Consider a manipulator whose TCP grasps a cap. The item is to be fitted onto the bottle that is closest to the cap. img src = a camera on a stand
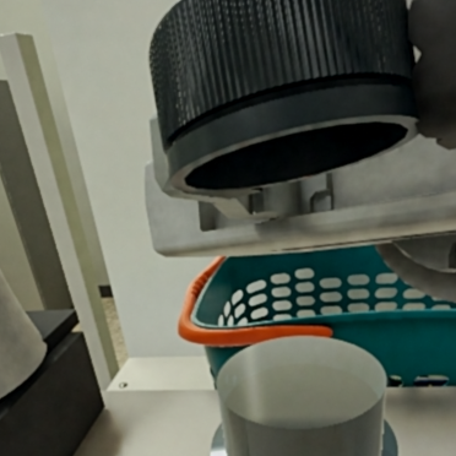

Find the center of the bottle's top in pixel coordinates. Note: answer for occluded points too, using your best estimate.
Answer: [299, 374]
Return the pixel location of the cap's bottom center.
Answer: [292, 162]
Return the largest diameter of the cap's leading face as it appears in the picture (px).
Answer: 258 px
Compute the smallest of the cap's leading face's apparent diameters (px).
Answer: 50 px
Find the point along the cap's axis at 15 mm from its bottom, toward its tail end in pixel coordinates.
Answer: [275, 61]
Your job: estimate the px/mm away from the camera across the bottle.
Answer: 2.8
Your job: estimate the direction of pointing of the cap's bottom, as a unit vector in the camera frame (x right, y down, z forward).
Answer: [0.19, 0.97, 0.17]
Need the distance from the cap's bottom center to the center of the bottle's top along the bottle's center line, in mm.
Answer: 39 mm
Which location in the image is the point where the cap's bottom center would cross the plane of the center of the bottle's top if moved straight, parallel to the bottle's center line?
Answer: [300, 370]
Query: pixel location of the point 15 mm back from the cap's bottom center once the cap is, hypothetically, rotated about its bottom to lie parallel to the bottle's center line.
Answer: [288, 51]
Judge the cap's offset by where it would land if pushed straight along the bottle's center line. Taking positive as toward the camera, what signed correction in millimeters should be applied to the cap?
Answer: +2 mm
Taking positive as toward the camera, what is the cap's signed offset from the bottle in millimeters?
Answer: -2 mm
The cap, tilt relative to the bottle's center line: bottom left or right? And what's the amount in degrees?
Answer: Right, 7.4 degrees
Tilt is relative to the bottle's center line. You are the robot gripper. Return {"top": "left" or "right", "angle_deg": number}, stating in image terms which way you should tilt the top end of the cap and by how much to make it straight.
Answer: {"top": "right", "angle_deg": 7.4}
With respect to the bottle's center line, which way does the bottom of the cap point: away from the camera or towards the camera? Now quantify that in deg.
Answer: Towards, 17.2 degrees
